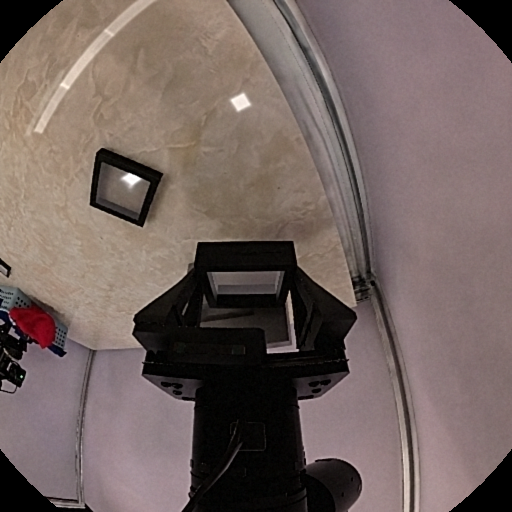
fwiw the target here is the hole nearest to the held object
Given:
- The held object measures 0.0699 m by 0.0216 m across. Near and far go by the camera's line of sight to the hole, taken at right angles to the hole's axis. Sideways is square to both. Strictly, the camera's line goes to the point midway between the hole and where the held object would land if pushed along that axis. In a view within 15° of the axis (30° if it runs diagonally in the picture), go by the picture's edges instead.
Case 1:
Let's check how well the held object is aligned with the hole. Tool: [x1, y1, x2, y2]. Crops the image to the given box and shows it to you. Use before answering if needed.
[140, 190, 360, 410]
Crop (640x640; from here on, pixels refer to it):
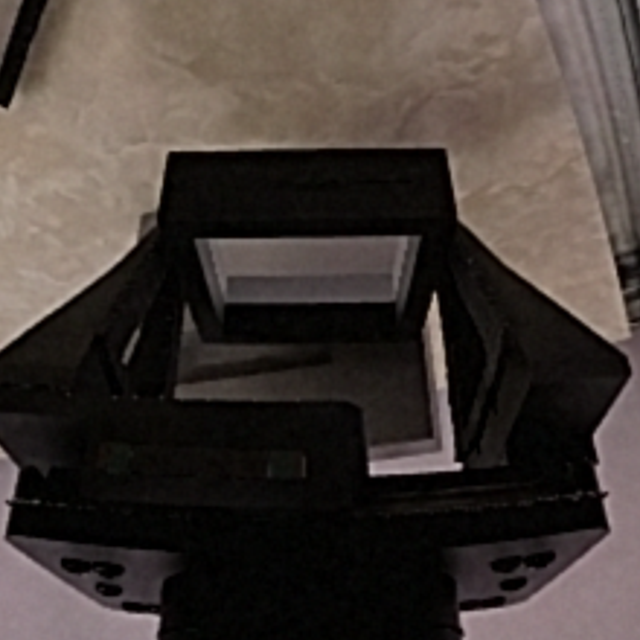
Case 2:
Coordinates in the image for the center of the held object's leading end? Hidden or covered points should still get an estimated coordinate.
(310, 315)
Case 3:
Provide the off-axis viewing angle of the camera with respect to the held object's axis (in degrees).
26
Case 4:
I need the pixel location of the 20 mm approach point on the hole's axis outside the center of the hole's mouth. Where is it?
(212, 324)
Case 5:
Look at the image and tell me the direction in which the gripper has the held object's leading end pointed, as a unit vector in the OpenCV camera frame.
[-0.02, 0.61, 0.79]
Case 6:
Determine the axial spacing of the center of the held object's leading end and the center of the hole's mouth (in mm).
14.9
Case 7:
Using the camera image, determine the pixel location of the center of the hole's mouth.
(239, 349)
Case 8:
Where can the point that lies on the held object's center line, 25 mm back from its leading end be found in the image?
(309, 277)
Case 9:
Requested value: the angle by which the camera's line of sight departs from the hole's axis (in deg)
37
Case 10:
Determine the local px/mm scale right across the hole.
2.7
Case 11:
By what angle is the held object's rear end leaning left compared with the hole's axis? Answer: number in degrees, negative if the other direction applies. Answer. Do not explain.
-14
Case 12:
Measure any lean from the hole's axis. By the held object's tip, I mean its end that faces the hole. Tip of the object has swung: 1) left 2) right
1
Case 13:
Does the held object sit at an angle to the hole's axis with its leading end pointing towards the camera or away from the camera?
Away
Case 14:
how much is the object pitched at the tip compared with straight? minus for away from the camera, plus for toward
-15°
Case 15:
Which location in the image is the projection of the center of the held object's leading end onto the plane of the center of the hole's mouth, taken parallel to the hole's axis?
(325, 334)
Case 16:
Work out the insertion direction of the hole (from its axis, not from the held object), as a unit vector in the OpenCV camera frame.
[0.32, 0.60, 0.73]
